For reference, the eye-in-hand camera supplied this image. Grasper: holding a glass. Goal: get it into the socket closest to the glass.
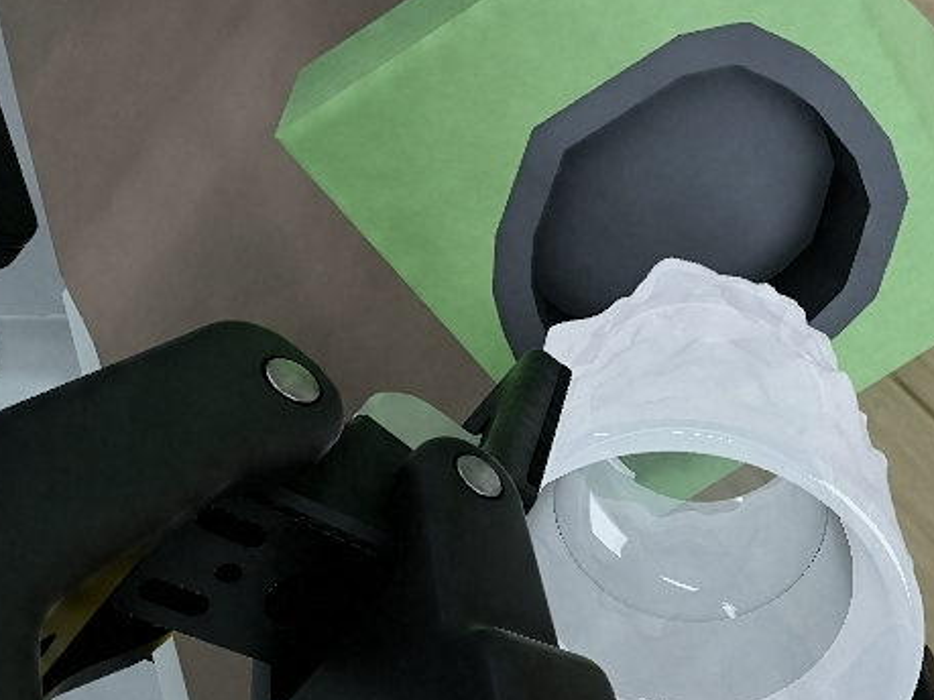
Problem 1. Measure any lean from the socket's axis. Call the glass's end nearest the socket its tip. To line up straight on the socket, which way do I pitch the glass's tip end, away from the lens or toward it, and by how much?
Toward the lens, 12°
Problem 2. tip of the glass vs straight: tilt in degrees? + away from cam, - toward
+12°
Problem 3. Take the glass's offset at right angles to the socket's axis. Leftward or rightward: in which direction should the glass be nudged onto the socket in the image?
Rightward
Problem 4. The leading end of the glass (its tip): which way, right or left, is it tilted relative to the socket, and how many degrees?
Right, 12°
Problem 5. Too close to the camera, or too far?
Too far.
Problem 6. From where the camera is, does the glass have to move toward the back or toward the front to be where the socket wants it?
front
